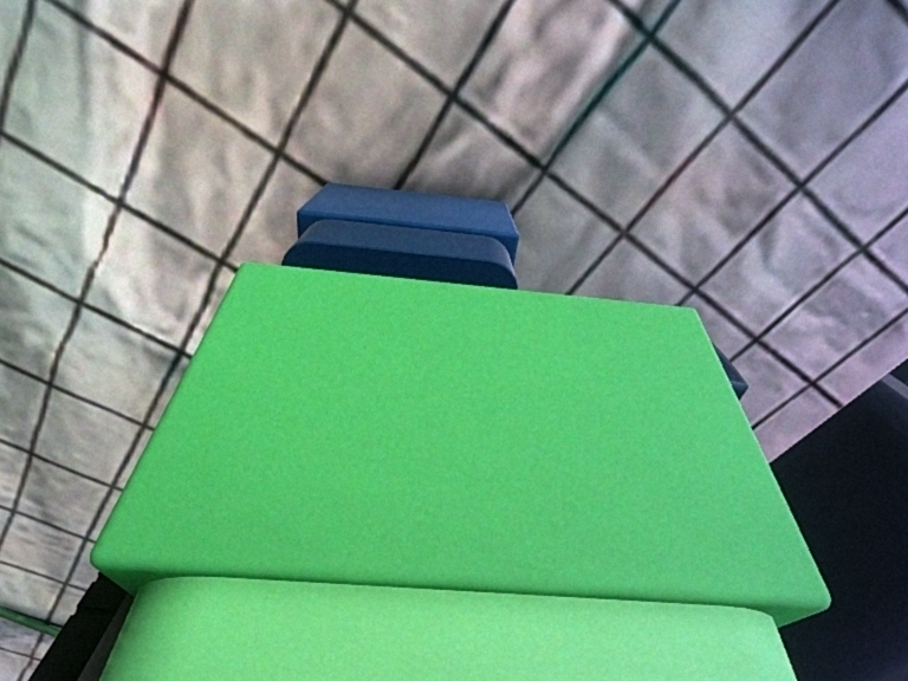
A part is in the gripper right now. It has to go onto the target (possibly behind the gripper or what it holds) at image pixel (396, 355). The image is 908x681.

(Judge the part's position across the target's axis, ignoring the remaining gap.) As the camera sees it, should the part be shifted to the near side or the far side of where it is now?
the far side

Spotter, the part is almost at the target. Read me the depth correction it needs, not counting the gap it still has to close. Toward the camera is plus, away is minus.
-15.0 mm

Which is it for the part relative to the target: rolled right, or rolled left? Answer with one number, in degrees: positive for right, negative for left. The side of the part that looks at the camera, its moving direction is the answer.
0

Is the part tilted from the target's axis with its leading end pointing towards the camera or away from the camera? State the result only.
Towards

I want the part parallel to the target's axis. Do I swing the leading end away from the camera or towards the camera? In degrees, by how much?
Away, 18°
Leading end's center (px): (451, 413)
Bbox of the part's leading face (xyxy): [239, 259, 698, 498]
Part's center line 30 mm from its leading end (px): (445, 593)
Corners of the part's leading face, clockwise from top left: (239, 259), (698, 306), (567, 498), (298, 479)
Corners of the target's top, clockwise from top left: (276, 236), (525, 262), (489, 446), (291, 430)
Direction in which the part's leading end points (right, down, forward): [0.02, -0.73, 0.68]
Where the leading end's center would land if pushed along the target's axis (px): (451, 311)
